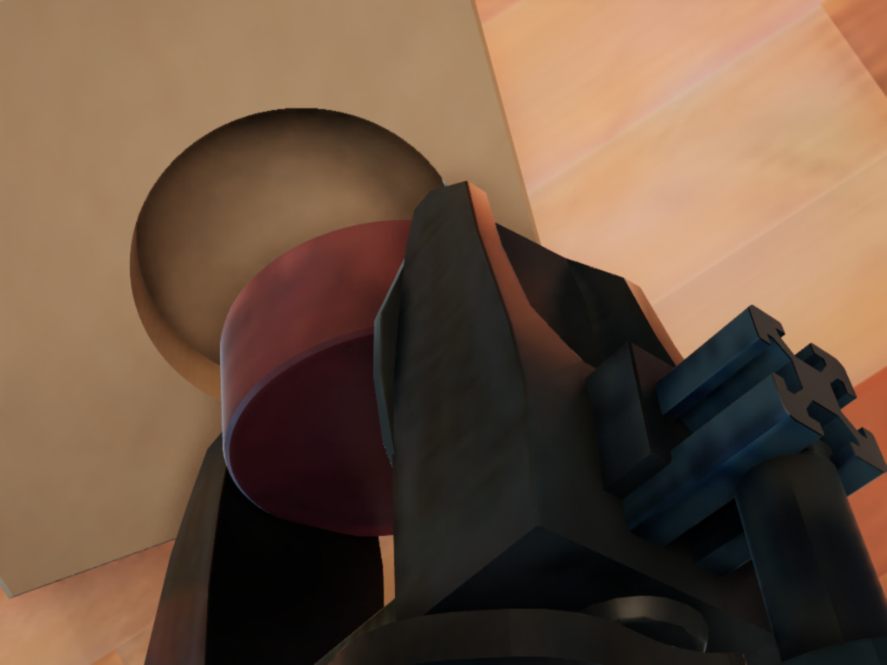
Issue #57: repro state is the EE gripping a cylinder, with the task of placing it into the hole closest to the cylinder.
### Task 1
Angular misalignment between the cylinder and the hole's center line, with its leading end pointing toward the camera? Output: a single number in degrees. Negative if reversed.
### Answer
21
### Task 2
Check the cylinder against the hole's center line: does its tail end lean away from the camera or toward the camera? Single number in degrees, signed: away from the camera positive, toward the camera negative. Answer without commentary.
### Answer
21
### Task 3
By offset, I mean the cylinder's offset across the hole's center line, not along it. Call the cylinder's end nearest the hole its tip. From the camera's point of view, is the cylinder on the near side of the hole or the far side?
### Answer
The far side.
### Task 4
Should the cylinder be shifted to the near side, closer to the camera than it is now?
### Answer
Yes
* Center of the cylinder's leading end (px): [386, 338]
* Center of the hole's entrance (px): [304, 274]
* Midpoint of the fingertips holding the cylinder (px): [401, 370]
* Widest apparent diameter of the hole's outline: 338 px
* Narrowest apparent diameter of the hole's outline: 308 px
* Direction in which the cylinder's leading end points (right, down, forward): [-0.17, -0.74, 0.66]
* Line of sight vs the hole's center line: 23°
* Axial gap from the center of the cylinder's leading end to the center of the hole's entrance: 7.8 mm
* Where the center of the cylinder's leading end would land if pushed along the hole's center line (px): [378, 311]
